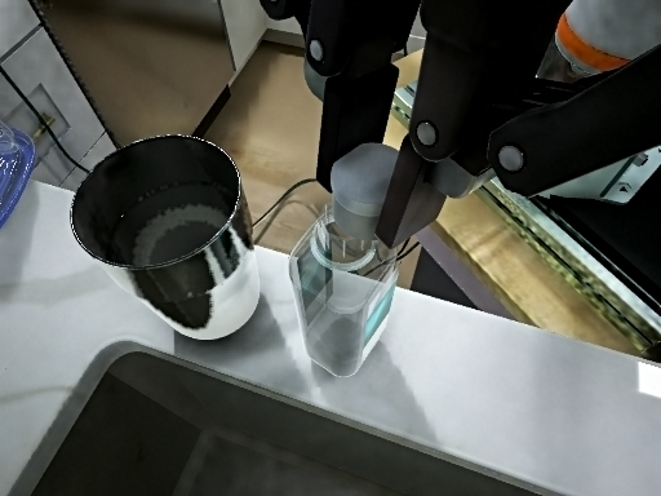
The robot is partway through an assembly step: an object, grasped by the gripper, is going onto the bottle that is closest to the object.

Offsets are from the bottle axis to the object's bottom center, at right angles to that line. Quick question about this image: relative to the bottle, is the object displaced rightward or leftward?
It's displaced rightward.
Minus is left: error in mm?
7.8 mm
